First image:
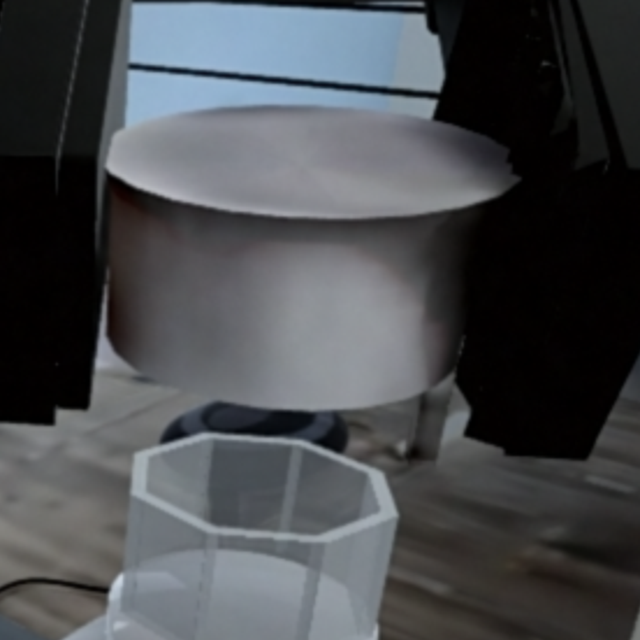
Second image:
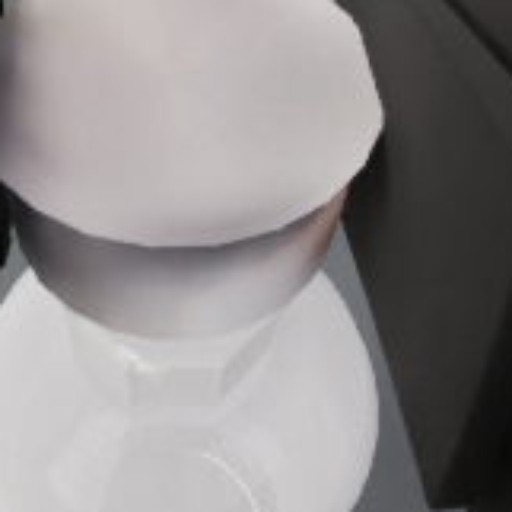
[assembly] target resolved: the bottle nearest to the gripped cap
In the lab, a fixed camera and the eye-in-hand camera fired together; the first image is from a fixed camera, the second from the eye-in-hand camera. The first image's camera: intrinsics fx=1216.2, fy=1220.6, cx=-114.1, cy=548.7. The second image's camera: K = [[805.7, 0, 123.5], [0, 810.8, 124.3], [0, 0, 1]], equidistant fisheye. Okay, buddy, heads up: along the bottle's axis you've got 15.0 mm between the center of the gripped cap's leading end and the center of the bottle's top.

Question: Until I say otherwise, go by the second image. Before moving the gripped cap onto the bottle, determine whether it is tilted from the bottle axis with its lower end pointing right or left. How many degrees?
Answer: Left, 1°
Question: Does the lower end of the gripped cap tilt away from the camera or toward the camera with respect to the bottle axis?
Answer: Toward
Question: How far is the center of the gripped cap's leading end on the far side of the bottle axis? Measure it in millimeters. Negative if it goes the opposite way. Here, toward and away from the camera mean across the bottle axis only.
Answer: -0.1
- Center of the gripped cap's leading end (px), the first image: [276, 334]
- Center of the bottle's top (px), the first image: [258, 482]
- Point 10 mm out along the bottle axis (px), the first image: [273, 386]
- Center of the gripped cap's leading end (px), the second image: [175, 196]
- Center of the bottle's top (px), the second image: [172, 266]
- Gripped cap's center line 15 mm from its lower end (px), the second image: [175, 84]
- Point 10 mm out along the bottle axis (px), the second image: [171, 221]
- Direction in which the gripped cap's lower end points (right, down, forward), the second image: [0.04, 0.68, 0.73]
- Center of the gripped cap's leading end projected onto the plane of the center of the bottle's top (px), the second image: [175, 267]
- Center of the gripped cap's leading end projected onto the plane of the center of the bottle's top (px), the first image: [255, 482]
